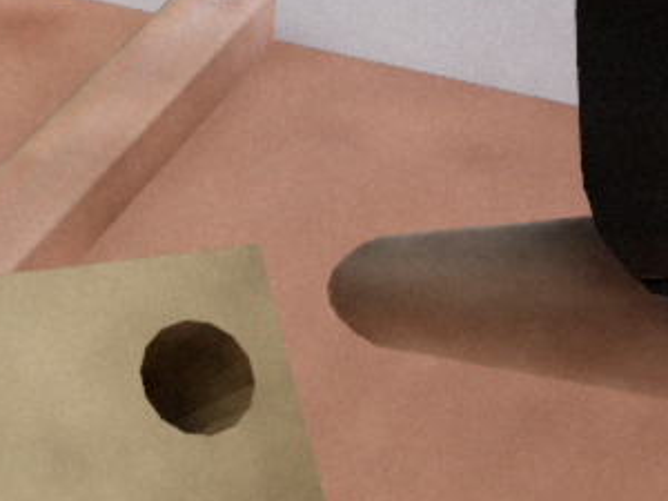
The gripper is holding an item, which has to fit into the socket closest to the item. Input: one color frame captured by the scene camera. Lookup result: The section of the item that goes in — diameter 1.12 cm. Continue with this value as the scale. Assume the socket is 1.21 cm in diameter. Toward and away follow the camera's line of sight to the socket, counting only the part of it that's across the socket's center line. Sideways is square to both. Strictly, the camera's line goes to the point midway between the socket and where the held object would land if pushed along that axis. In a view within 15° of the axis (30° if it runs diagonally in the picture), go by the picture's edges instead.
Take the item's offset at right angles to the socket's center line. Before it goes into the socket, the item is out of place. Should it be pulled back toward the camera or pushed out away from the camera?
Pulled back
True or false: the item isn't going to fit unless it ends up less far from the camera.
True
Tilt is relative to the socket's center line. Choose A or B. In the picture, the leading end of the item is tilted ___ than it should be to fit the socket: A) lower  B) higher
B
